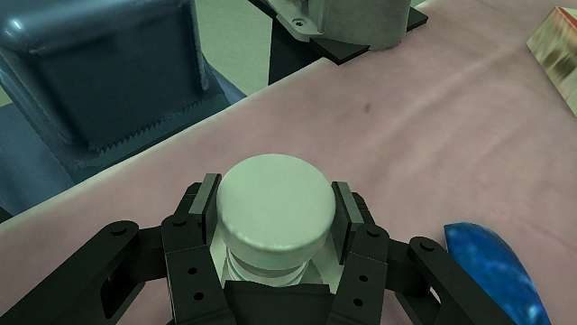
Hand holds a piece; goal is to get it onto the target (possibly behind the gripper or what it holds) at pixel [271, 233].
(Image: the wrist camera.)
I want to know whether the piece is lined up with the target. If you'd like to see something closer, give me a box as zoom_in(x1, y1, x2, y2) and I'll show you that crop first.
zoom_in(170, 145, 350, 325)
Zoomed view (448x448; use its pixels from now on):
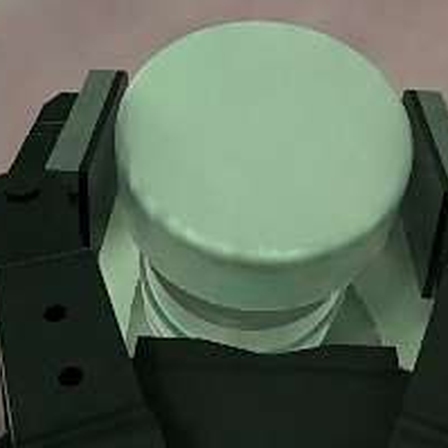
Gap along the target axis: 0.96 cm

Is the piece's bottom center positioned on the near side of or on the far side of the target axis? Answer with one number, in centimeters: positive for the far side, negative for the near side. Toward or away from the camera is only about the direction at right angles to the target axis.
0.43

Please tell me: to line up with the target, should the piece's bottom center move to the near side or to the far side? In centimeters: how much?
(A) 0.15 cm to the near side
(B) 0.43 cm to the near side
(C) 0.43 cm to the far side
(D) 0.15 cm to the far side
B
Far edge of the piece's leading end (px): [275, 79]
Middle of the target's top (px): [251, 219]
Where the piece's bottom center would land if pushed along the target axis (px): [256, 200]
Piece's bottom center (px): [259, 180]

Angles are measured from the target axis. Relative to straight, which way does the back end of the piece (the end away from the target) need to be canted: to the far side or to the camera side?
Camera side

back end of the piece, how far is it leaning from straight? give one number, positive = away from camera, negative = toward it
+8°
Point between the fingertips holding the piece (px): [263, 128]
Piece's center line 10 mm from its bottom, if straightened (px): [263, 157]
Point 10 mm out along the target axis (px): [254, 198]
